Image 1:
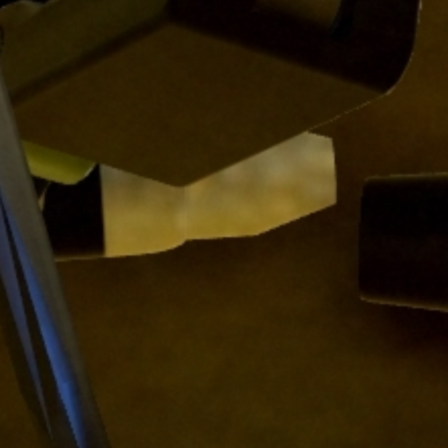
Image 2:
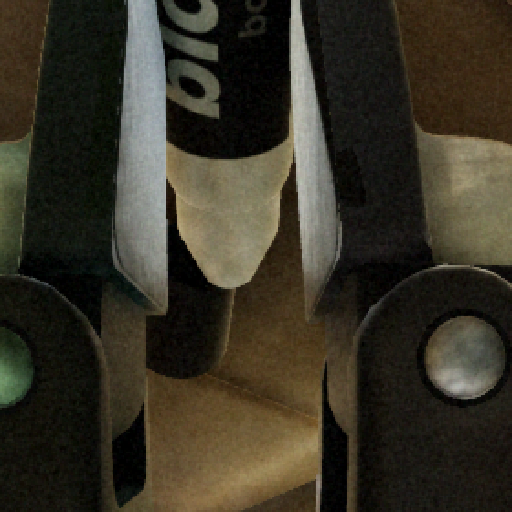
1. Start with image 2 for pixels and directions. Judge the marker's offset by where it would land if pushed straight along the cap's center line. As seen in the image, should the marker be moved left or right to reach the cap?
Left
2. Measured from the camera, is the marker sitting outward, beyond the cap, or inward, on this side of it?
Inward
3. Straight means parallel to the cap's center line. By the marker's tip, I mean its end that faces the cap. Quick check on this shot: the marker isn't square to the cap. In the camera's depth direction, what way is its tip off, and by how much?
Away from the camera, 3°
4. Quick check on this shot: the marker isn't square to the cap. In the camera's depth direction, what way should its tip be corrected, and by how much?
Toward the camera, 3°
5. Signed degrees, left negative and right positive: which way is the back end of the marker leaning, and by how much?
-10°
